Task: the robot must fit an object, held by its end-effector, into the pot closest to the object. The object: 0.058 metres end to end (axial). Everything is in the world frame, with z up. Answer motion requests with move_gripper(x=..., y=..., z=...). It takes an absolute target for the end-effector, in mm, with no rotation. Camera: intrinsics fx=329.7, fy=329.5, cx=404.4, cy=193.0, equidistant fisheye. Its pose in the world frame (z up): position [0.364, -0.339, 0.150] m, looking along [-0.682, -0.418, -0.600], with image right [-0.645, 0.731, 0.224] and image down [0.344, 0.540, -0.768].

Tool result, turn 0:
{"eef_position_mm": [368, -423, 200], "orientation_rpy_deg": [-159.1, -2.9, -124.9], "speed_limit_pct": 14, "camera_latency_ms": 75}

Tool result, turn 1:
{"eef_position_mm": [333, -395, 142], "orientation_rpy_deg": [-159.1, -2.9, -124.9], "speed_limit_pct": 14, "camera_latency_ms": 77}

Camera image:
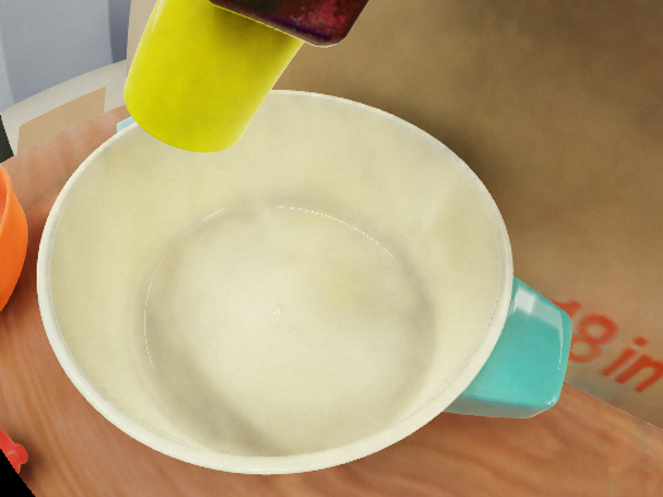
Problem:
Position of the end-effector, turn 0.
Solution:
[368, -423, 200]
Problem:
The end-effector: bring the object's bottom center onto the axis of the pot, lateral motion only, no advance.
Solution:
move_gripper(x=318, y=-384, z=142)
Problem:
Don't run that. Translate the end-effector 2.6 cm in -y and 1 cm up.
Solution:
move_gripper(x=333, y=-421, z=152)
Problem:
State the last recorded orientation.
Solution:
[-159.1, -2.9, -124.9]
